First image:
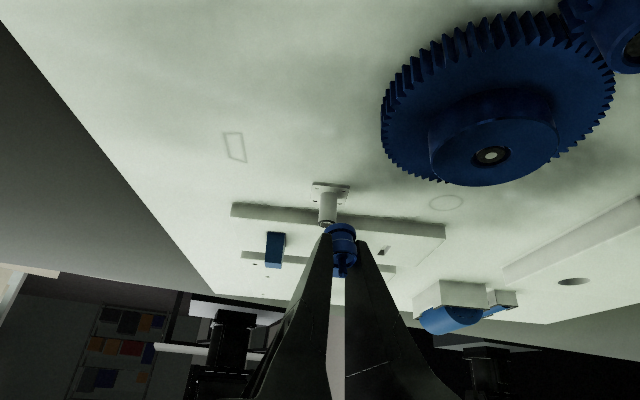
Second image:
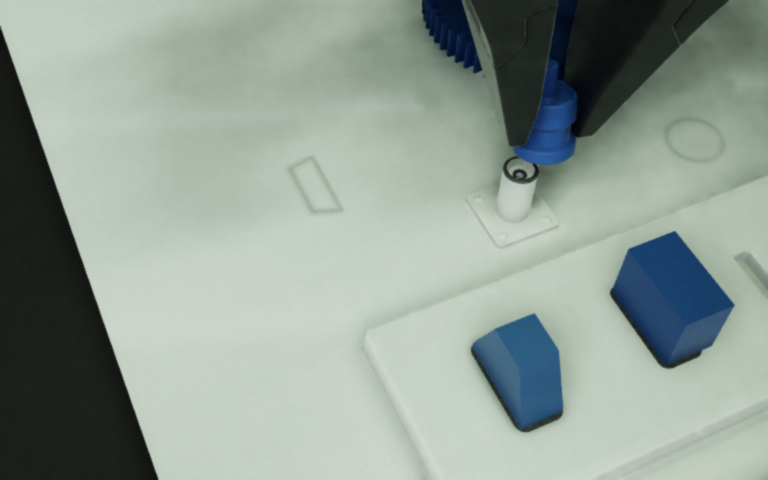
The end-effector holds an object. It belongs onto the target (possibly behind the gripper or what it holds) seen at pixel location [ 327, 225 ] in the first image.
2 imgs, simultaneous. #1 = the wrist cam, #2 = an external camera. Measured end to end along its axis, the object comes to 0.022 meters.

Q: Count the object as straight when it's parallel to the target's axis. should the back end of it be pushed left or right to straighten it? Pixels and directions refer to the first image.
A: left
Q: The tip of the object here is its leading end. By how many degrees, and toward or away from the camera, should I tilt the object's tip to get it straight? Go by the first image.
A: 16 degrees, toward the camera.
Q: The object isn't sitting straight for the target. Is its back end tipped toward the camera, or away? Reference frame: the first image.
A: Toward
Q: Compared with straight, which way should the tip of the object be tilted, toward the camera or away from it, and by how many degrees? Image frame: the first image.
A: Toward the camera, 16°
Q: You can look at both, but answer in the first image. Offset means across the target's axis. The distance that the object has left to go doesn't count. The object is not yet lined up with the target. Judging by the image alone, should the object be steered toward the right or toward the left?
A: Toward the left
